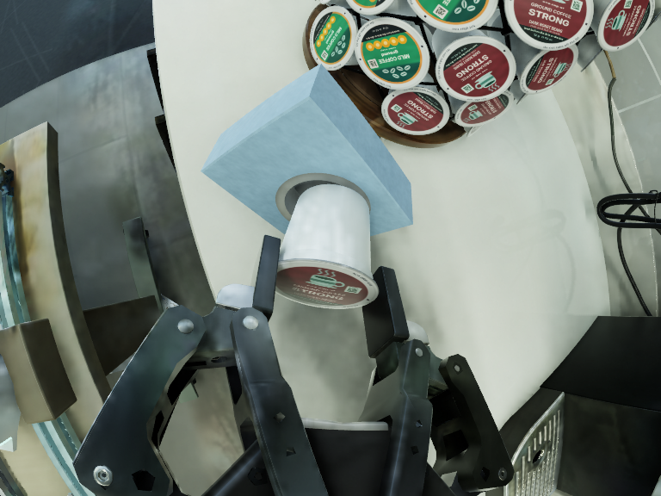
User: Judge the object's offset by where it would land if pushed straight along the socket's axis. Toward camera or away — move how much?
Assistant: 3 mm away from the camera.

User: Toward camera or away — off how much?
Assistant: 3 mm toward the camera.

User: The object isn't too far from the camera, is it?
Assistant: No, it isn't.

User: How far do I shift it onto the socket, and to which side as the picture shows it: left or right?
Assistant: 6 mm to the left

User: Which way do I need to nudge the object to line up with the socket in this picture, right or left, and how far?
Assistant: Left, 6 mm

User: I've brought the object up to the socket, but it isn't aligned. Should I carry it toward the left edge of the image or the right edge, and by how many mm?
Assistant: The left edge, 6 mm
